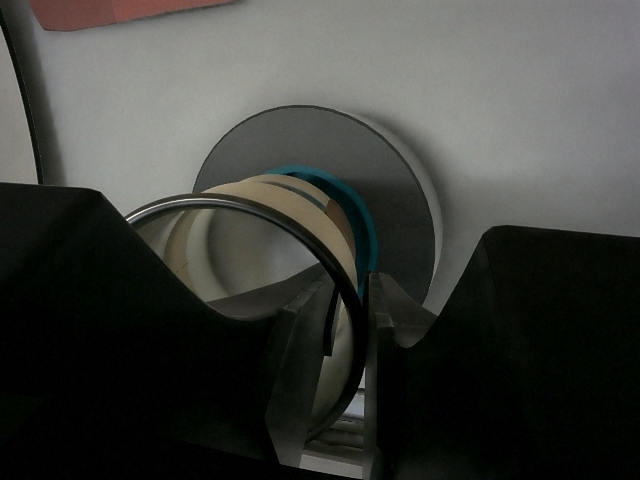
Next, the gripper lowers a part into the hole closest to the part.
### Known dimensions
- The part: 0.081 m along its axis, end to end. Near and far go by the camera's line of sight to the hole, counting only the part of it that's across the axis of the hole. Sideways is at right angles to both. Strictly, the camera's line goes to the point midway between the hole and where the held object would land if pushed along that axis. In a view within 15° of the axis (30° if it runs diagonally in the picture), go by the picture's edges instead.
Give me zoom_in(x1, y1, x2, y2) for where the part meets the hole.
zoom_in(160, 90, 440, 370)
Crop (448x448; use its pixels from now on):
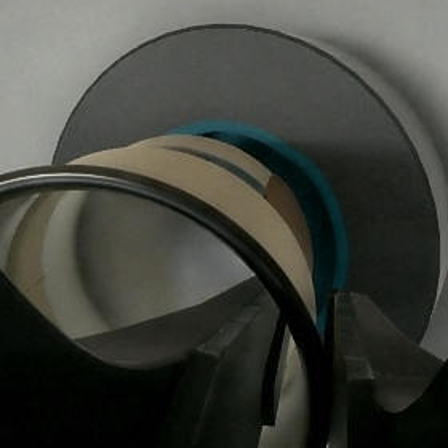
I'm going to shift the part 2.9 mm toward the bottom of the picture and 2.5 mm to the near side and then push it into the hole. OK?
Not yet. Swing the part's rear end 11 deg toward the top of the picture and 11 deg to the far side, pivoting on its leading end. Then make that move, and slide it straight in.
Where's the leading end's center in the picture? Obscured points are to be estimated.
(189, 252)
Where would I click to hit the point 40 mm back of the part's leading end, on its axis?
(152, 307)
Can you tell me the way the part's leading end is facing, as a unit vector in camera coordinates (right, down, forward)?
[0.11, -0.29, 0.95]
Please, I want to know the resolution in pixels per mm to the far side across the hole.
3.0
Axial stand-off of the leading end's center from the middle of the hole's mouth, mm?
13.0 mm
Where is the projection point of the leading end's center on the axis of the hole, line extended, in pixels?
(200, 258)
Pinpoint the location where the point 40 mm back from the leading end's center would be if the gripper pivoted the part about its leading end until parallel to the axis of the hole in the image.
(109, 293)
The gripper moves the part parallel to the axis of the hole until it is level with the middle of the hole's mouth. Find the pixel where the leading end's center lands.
(208, 242)
